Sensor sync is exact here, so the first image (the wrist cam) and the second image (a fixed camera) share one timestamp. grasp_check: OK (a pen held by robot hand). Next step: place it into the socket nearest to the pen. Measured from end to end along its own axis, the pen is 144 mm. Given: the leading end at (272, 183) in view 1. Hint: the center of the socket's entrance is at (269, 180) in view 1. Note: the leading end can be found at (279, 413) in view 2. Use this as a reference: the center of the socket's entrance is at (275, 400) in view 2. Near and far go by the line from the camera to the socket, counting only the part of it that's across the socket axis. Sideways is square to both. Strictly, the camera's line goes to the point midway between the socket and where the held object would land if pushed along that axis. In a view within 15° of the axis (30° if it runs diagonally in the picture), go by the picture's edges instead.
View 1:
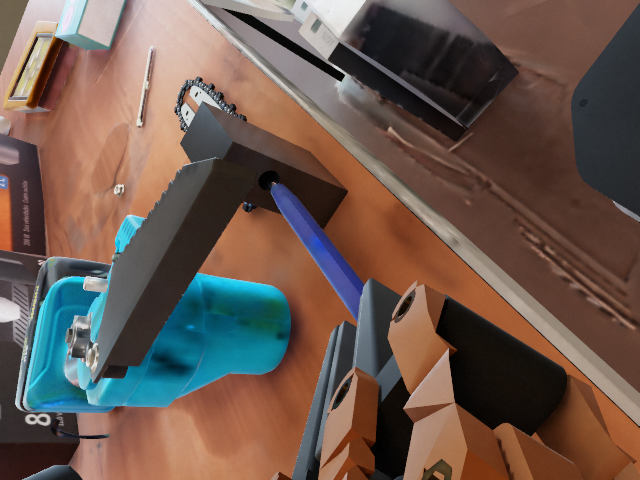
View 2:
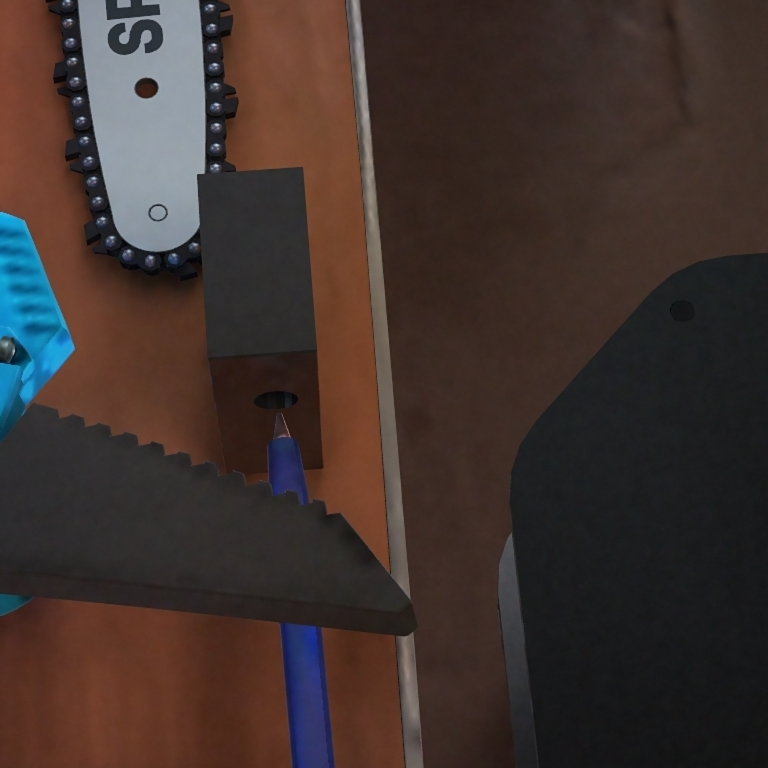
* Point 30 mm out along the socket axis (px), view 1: (295, 214)

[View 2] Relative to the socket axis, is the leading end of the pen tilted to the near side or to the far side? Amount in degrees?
Far side, 5°
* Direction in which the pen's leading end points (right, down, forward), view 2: [-0.13, -0.87, 0.47]
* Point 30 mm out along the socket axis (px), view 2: (284, 519)
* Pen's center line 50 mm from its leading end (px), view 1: (315, 236)
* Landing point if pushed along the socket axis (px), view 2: (278, 400)
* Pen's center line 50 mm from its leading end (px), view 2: (303, 608)
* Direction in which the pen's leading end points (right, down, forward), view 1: [-0.40, -0.50, 0.77]
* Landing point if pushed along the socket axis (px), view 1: (269, 179)

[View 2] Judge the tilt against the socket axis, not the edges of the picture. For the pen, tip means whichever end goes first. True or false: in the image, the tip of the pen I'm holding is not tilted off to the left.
False

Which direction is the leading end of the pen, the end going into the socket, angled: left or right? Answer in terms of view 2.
left
